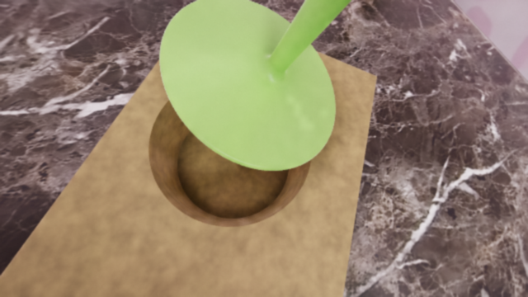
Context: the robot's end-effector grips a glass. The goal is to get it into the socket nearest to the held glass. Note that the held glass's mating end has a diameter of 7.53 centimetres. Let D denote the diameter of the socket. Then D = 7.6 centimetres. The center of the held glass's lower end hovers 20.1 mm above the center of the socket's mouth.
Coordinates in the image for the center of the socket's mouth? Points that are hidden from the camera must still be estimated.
(236,140)
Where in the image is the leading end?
(265,80)
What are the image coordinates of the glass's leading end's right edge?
(333,109)
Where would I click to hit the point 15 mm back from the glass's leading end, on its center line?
(285,54)
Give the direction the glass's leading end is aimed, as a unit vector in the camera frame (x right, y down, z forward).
[-0.44, 0.25, 0.87]
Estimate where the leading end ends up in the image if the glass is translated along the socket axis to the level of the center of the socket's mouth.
(259,105)
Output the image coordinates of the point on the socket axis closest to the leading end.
(236,122)
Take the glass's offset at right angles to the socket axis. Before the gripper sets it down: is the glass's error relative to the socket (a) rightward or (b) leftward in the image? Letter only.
a
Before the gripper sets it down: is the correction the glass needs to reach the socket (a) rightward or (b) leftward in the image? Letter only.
b
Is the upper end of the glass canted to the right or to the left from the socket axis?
right
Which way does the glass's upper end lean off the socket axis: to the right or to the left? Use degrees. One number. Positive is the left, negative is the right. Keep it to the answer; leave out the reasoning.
-17.0
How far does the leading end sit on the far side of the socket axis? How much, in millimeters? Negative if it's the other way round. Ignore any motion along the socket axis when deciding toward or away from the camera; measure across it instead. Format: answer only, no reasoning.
21
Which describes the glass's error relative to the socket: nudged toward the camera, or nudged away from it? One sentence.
It's nudged away from the camera.
